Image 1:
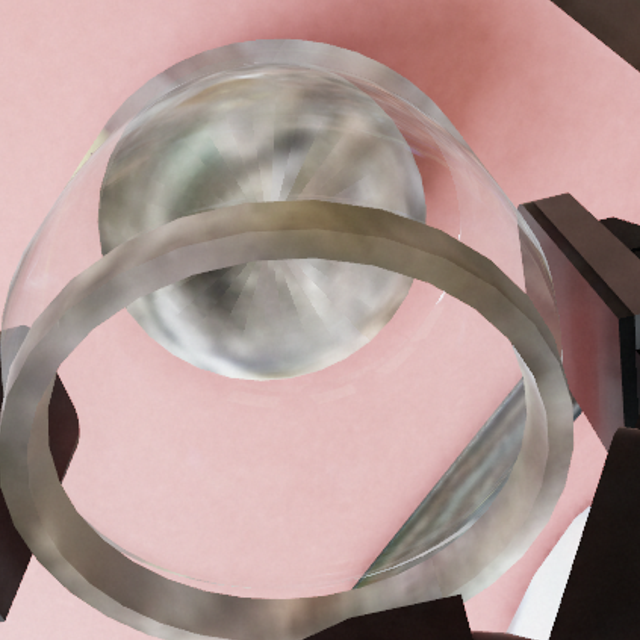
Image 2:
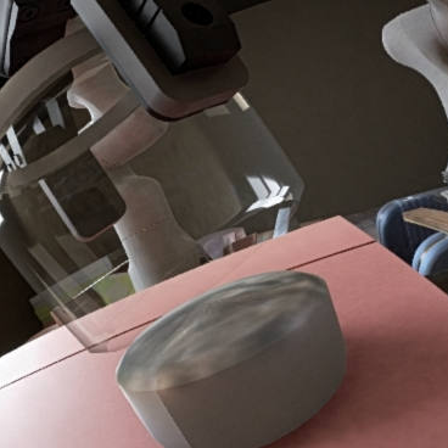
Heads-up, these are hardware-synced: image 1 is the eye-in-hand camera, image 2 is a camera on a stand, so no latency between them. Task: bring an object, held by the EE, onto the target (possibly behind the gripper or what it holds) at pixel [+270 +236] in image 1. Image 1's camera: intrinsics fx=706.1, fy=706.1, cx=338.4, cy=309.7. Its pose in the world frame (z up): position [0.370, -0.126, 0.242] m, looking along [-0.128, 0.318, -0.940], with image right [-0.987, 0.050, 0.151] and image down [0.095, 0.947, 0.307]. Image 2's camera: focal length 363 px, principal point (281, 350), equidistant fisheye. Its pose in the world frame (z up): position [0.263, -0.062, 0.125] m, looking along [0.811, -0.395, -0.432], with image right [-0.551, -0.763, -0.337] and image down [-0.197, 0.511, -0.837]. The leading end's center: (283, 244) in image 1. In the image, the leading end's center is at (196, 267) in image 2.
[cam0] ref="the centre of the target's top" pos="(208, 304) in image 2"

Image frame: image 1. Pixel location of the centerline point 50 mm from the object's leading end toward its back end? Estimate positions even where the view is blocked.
(292, 413)
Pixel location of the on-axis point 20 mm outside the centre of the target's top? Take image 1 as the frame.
(277, 259)
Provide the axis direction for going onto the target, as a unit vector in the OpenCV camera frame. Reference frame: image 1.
[-0.15, -0.31, 0.94]
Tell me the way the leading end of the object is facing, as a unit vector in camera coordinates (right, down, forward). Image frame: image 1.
[-0.09, -0.52, 0.85]
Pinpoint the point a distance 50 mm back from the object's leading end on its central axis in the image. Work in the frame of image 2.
(93, 133)
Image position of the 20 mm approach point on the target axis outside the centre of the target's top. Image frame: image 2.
(181, 243)
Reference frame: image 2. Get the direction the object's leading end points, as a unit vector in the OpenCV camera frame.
[0.54, 0.71, 0.45]
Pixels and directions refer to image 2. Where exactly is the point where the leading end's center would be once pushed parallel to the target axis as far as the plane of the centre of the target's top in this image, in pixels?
(213, 304)
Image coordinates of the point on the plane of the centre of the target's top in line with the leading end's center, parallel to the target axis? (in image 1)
(279, 231)
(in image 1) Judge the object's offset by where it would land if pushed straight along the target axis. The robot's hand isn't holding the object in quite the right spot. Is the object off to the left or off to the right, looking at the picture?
It's off to the right.
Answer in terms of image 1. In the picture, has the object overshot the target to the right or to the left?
It has overshot to the right.
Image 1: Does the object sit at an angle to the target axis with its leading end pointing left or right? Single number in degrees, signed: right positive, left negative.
3
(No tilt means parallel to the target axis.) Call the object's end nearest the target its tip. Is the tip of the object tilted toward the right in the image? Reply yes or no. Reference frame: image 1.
yes
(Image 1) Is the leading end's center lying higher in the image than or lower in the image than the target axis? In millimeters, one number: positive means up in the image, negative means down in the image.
1
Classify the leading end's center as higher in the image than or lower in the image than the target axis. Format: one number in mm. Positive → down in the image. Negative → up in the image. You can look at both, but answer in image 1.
-1
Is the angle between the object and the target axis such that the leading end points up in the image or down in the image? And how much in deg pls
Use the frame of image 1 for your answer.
Up, 13°
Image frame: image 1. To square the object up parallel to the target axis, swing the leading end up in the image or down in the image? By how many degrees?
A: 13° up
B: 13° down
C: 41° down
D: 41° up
B
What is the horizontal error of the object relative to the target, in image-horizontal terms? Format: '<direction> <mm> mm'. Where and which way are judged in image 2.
right 1 mm
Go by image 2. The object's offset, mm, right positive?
1 mm
